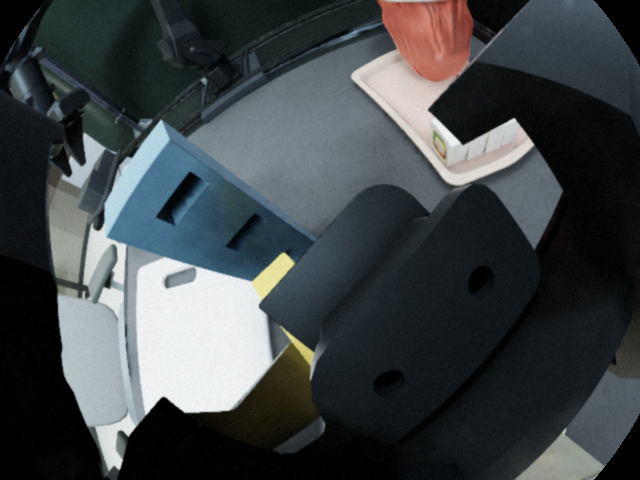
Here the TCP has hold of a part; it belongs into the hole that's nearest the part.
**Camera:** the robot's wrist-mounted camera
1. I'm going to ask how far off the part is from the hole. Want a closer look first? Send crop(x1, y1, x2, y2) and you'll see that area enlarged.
crop(210, 190, 320, 300)
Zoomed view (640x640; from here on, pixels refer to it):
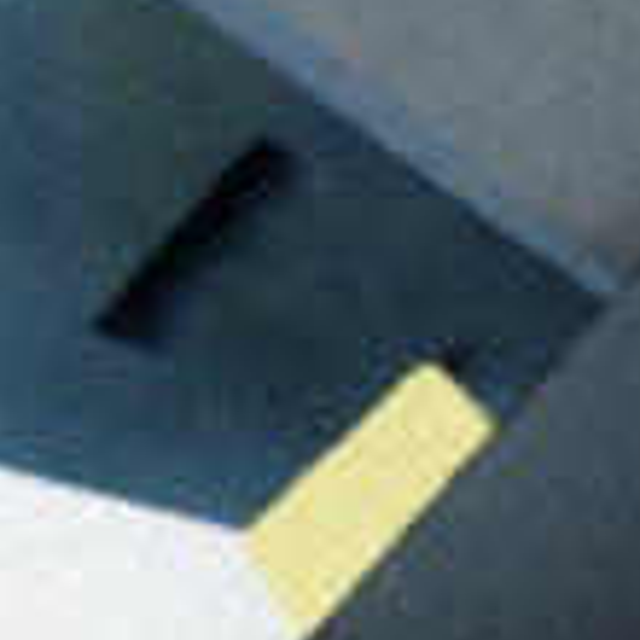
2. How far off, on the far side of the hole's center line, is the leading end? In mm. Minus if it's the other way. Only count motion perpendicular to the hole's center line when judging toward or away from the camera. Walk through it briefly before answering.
Leading end at (356, 467), hole at (209, 252)
Gap along the axis ≈ 31.8 mm
Pushed straight in, it lands at (205, 252)
Its miss has a component of 1.6 px to the near side
Scale that way ≈ 6.05 px/mm
Offset = 1.6 / 6.05 = 0.3 mm
Answer: -0.3
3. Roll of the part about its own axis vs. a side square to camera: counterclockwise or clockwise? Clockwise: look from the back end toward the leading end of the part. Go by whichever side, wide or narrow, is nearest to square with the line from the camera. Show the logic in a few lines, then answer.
Across its leading end, its midline runs from (263, 554) to (452, 379)
Square to the camera, that would run from (253, 546) to (460, 388)
So it's rolled about 9° counterclockwise
Answer: Counterclockwise
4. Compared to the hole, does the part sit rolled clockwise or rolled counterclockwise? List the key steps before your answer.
Across its leading end, its midline runs from (263, 554) to (452, 379)
Matched to the hole, that would run from (276, 560) to (441, 371)
So it's rolled about 10° clockwise
Answer: Clockwise
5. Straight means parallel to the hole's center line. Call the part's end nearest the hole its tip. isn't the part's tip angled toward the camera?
no
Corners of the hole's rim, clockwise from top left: (260, 133), (331, 178), (165, 359), (87, 328)
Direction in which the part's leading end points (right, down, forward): [-0.60, -0.58, 0.55]
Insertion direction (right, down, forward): [-0.60, -0.64, 0.47]
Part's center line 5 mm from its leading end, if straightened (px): (384, 505)
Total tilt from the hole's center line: 6 degrees
